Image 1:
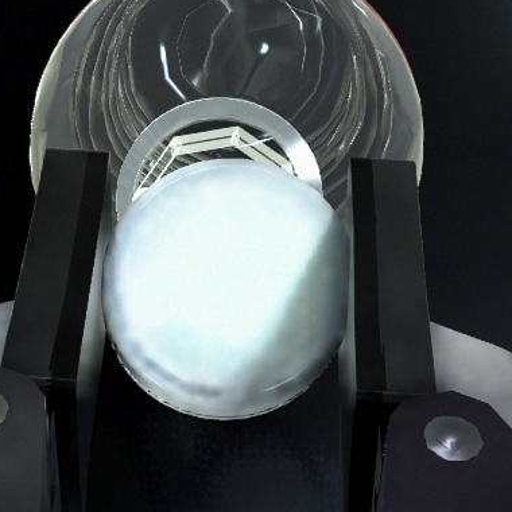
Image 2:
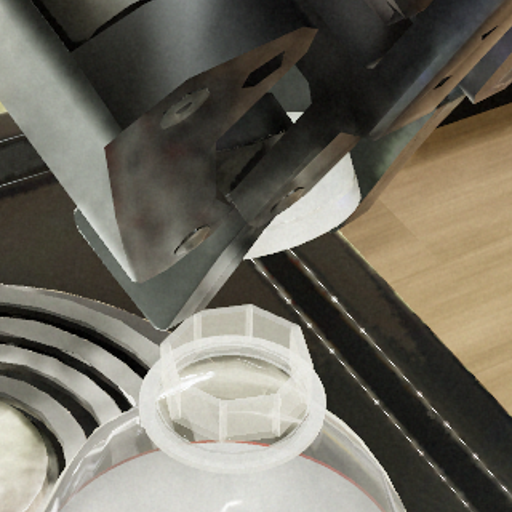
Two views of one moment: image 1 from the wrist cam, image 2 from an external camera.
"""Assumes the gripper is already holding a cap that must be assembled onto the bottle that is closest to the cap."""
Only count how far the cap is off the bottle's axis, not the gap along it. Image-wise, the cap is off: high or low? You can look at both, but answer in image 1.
Low
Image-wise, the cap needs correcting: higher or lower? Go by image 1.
Higher
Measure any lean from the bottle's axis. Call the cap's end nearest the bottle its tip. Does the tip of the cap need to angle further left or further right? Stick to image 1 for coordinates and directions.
Further right
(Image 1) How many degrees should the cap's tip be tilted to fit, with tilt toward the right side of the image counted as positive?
1.7°
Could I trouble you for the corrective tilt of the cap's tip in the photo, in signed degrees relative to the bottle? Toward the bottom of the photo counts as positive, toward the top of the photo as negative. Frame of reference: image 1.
-26.2°
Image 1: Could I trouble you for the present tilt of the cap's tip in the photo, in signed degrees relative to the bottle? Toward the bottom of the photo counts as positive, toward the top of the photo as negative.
+26.2°
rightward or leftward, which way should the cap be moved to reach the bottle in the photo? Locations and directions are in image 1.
leftward
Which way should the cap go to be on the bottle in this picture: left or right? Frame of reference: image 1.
left
